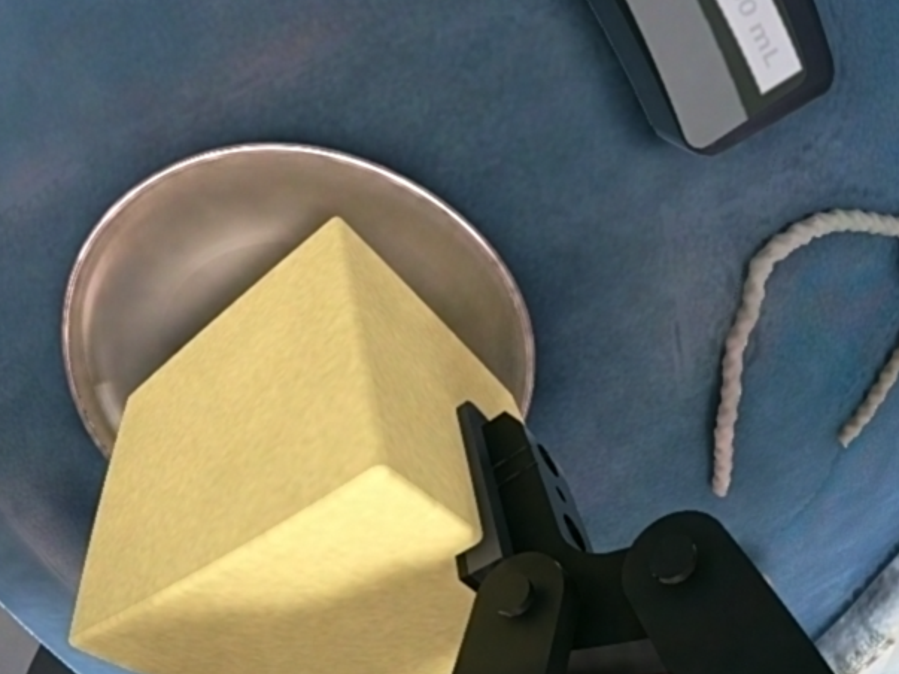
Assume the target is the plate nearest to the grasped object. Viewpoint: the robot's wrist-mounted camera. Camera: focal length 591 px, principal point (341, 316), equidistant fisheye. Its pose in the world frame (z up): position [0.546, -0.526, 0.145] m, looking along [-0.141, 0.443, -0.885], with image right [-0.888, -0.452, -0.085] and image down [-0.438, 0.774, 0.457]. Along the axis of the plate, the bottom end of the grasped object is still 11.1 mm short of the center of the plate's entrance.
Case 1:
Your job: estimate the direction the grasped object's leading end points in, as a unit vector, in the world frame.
[0.20, -0.02, -0.98]
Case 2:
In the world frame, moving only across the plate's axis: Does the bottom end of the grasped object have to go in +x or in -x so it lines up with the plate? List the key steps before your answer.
Move right ≈ -10.3 mm, along [-0.97, -0.24, 0.00]
Move away from the camera ≈ 11.2 mm, along [-0.24, 0.97, 0.00]
x: -10.3 × -0.97 + 11.2 × -0.24 = 7.3 mm
=> +x
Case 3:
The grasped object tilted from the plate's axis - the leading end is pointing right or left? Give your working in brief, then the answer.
Leading end at (324, 398)
50 mm back along its center line: (340, 572)
If it were straight, that would be at (294, 555)
The difference has a component of 50.2 px right
At about 5.43 px/mm, that's 50.2 / 5.43 = 9.2 mm
Its back end leans asin(9.2 / 50) = 11° that way, so its leading end points left
=> Left
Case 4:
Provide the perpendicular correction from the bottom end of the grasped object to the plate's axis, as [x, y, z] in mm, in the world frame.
[7.3, 13.4, 0.0]
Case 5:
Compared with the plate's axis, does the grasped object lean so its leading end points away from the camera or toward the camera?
Toward
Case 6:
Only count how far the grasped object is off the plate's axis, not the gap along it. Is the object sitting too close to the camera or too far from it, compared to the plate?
Too close
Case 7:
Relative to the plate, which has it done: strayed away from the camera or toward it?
toward
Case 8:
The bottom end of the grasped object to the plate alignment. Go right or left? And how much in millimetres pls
10.3 mm left
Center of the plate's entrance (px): (283, 398)
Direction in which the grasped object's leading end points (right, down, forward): [-0.08, -0.55, 0.83]
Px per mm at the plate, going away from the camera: 2.9
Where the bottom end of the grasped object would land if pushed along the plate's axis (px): (328, 374)
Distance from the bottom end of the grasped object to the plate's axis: 15.2 mm
